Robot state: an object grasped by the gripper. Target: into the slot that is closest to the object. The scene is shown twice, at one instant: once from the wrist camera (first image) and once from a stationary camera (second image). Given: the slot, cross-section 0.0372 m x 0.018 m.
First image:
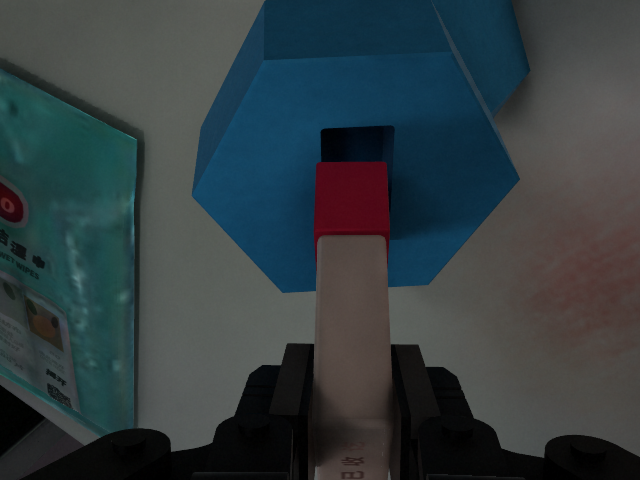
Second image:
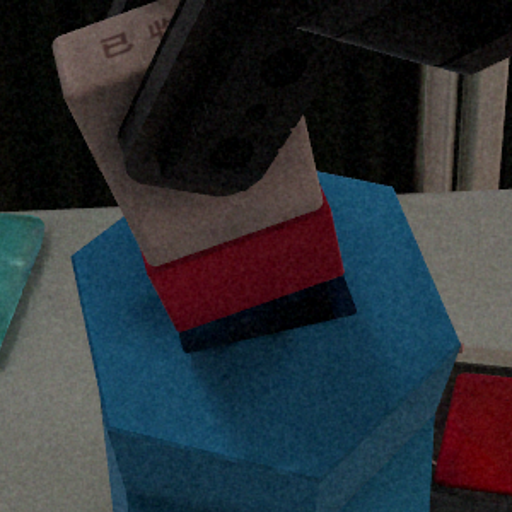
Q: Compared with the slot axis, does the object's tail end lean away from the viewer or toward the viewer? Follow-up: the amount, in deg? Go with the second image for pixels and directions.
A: 1° away
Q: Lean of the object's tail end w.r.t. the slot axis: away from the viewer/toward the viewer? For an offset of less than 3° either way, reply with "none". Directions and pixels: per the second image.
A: none
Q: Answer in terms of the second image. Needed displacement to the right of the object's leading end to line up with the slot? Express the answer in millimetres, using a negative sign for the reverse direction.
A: 2.1
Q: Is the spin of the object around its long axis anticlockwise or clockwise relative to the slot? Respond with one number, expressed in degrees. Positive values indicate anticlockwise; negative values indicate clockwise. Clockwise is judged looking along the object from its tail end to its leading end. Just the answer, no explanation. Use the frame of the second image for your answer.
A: 1
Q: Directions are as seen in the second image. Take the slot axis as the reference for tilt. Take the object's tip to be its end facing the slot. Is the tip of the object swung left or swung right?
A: It's swung right.
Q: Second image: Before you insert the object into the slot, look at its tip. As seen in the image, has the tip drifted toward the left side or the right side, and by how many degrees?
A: The right side, 12 degrees
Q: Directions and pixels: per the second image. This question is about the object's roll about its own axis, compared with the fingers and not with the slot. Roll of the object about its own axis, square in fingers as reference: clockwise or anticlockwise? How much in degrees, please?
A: 1° anticlockwise
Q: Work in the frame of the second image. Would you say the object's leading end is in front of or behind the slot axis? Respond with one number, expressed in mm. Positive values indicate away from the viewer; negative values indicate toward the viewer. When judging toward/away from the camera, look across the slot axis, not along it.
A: 1.6
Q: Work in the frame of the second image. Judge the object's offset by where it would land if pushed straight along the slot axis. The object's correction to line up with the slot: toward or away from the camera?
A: Toward
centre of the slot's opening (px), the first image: (356, 188)
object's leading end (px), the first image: (351, 210)
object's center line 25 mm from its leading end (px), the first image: (351, 293)
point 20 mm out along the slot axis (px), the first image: (364, 239)
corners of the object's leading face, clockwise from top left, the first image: (315, 161), (386, 160), (381, 253), (320, 253)
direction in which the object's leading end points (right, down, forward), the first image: [0.02, -0.79, 0.62]
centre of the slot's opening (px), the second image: (260, 297)
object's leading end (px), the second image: (250, 273)
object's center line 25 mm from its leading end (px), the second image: (222, 196)
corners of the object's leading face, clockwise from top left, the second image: (160, 272), (321, 215), (346, 275), (177, 334)
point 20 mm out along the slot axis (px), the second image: (261, 242)
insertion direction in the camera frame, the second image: [0.00, 0.51, 0.86]
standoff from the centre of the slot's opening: 6.9 mm
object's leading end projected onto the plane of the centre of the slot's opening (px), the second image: (250, 291)
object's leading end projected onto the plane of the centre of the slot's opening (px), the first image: (349, 194)
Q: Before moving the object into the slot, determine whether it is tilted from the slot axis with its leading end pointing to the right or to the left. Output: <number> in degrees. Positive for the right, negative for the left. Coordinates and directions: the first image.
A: 6
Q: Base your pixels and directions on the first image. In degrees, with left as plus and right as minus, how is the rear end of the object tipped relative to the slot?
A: +6°
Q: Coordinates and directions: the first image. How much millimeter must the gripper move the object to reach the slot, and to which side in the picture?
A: 2.2 mm to the right
